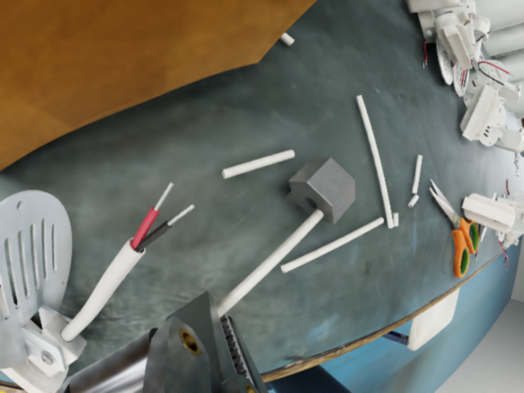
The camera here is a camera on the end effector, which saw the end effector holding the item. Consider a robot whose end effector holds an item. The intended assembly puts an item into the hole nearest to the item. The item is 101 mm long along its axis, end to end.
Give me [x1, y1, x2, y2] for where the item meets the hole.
[280, 180, 380, 280]
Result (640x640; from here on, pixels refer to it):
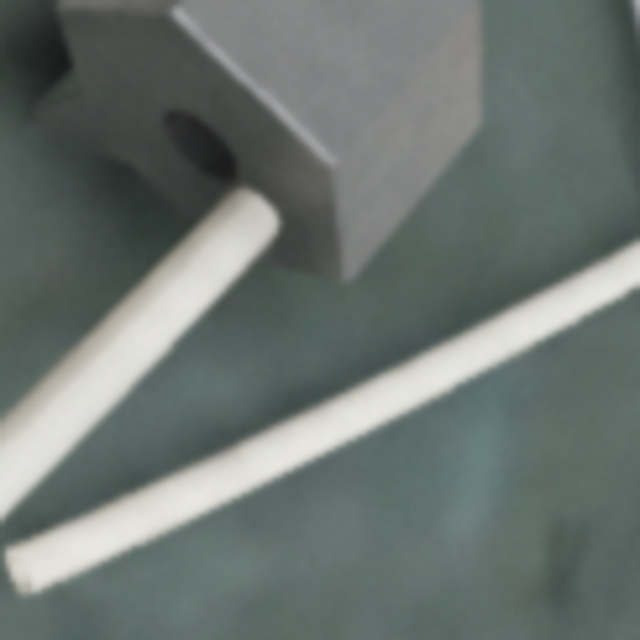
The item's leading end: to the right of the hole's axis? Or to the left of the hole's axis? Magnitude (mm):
right, 7 mm
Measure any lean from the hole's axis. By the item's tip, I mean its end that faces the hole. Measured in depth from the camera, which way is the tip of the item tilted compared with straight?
Away from the camera
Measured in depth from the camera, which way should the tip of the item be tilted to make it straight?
Toward the camera
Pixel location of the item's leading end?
[253, 212]
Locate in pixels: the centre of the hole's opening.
[200, 145]
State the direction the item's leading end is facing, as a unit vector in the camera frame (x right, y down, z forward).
[0.69, -0.56, 0.46]
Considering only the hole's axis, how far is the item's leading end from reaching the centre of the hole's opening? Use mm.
1 mm
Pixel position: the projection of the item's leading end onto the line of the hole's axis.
[189, 156]
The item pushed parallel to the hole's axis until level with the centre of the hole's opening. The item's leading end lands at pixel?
[263, 201]
